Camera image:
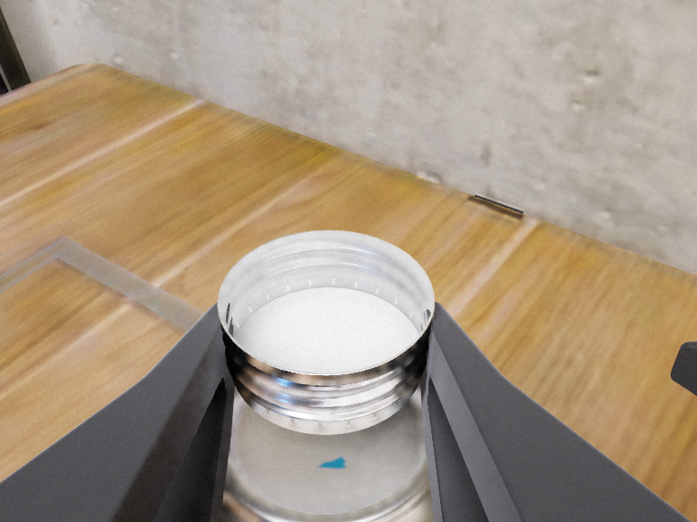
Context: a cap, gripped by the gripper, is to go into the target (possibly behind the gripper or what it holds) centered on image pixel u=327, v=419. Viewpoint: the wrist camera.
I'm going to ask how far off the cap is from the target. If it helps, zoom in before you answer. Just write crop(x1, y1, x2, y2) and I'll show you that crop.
crop(140, 162, 500, 522)
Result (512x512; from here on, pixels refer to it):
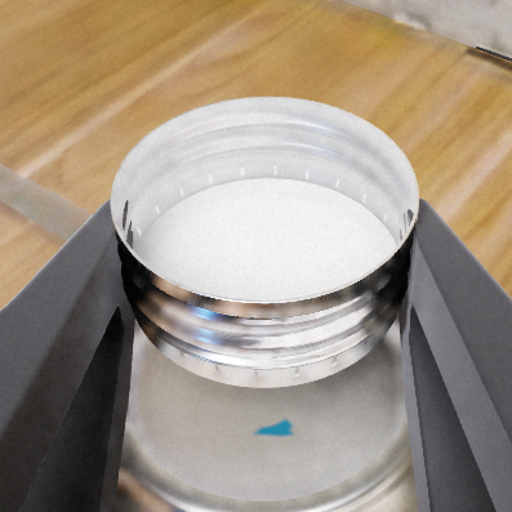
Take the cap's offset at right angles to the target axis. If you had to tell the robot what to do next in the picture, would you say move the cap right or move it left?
I'd say move it left.
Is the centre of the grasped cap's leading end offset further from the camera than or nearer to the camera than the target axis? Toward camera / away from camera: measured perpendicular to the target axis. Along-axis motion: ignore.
Nearer
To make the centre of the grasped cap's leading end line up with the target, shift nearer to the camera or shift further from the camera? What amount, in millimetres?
2.7 mm further
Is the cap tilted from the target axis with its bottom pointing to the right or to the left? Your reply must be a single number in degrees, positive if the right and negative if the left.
-1.3
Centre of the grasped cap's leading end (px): (267, 280)
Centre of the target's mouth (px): (267, 365)
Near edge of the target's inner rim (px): (274, 499)
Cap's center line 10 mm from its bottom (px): (266, 227)
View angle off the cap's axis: 43.1°
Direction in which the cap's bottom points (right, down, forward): [0.00, 0.78, 0.63]
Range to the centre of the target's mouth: 15.7 cm
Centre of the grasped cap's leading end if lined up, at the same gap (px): (261, 266)
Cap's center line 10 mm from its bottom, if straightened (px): (264, 227)
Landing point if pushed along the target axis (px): (272, 380)
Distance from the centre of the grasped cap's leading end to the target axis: 2.8 mm
